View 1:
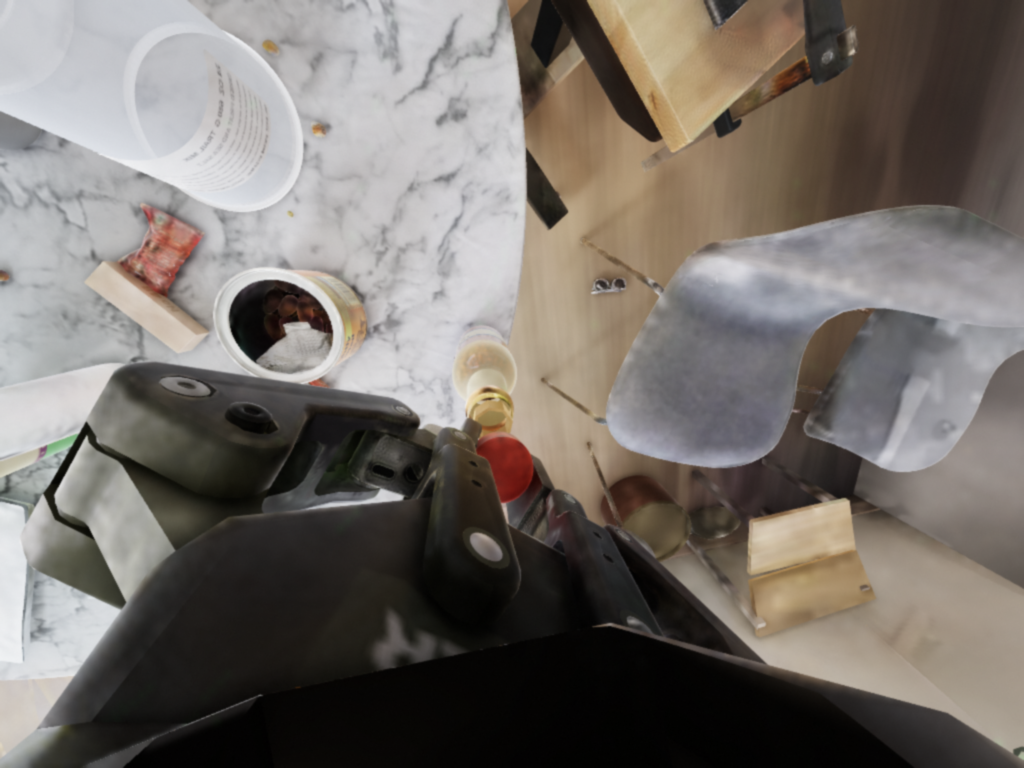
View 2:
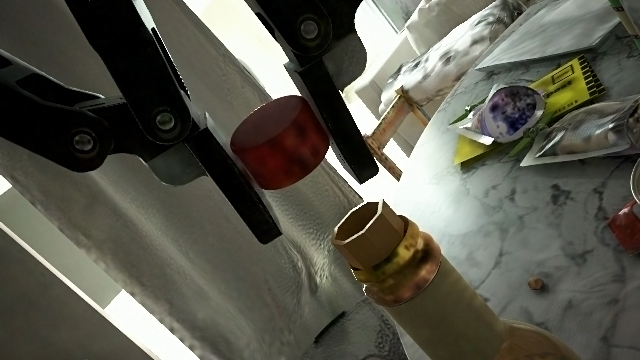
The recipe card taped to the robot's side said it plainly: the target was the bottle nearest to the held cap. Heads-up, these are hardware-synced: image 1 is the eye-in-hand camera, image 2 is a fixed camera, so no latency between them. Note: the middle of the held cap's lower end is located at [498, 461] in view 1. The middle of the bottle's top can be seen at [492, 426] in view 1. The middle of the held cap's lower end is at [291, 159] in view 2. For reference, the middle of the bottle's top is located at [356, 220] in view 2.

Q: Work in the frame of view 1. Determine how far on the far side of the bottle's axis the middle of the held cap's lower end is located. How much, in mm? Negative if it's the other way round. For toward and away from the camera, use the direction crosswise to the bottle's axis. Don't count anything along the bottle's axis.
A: 4

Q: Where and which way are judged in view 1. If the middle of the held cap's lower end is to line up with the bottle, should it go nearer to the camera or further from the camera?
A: nearer

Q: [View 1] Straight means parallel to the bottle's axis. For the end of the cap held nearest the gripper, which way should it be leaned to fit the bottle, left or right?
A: left

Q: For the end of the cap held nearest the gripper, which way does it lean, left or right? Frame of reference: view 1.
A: right

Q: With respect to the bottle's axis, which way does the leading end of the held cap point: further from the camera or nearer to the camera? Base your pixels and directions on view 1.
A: further

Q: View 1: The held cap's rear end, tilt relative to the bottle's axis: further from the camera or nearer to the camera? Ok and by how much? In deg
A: 18° nearer
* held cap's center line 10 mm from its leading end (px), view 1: [501, 468]
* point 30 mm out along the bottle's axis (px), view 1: [498, 459]
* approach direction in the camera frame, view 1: [-0.13, -0.31, 0.94]
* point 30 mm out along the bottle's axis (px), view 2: [287, 143]
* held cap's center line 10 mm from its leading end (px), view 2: [273, 132]
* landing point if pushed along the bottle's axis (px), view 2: [348, 222]
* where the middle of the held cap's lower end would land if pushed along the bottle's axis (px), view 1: [493, 432]

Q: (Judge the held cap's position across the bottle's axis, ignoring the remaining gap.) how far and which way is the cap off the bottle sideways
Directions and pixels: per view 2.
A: 2 mm left

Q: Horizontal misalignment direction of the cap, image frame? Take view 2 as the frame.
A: left
